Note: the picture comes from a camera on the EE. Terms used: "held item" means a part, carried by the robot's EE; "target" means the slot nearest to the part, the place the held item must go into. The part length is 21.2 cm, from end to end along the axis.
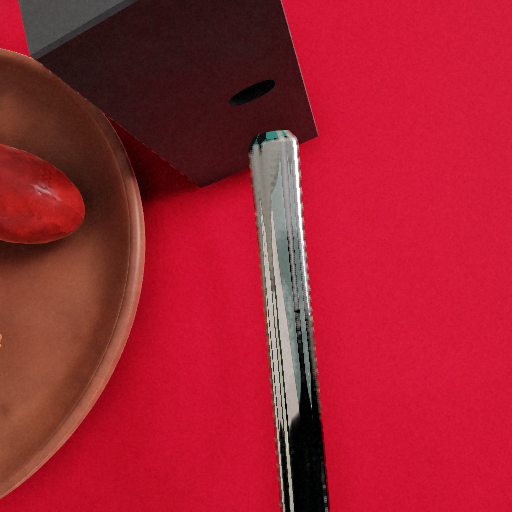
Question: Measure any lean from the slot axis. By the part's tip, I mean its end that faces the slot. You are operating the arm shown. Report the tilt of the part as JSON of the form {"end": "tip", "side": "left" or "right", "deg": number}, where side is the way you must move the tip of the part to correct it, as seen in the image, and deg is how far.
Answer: {"end": "tip", "side": "left", "deg": 15}

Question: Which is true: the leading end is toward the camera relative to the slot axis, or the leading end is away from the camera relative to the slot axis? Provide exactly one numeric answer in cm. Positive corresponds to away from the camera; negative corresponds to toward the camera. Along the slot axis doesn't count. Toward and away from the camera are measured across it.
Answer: -0.61

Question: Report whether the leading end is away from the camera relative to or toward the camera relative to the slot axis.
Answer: toward

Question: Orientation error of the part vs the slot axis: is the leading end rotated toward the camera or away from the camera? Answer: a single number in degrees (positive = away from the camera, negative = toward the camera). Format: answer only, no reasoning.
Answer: -6

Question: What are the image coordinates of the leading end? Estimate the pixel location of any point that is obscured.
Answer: [272, 134]

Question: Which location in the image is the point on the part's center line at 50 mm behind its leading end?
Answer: [290, 380]

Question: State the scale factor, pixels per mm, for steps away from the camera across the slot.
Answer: 2.7

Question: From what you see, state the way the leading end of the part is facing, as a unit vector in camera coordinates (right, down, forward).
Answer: [-0.07, -0.99, 0.10]

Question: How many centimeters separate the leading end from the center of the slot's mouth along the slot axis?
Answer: 1.52 cm

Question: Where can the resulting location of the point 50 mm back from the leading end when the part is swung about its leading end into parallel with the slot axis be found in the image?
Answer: [361, 373]

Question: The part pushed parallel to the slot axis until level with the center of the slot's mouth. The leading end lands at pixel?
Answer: [249, 75]
